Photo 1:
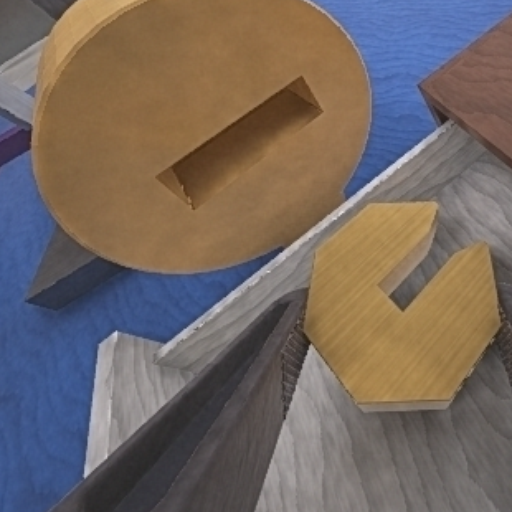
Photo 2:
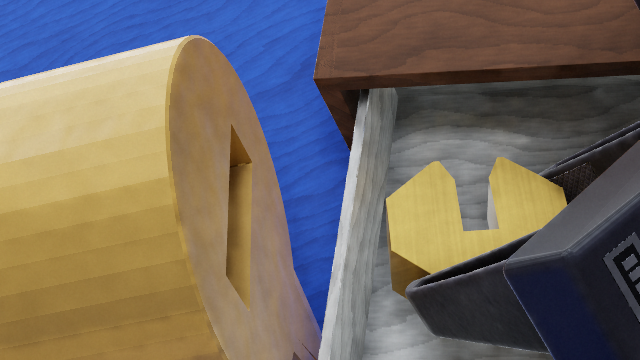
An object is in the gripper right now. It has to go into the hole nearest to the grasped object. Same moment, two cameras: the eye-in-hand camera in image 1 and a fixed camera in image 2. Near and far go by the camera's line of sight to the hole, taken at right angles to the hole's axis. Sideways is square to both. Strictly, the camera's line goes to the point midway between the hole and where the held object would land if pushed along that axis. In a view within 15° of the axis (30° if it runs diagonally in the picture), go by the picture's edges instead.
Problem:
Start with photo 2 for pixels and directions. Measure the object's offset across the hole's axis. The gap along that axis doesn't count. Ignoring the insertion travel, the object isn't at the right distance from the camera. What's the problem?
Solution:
It's too far from the camera.
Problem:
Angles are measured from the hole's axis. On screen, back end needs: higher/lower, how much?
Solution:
Higher, 8°
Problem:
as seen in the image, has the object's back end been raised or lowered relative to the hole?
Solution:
it's been lowered.
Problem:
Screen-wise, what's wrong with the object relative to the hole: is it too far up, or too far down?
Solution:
It's too far down on the screen.
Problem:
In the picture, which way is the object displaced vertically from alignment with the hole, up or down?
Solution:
Down
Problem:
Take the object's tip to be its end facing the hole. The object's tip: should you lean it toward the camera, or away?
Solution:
away
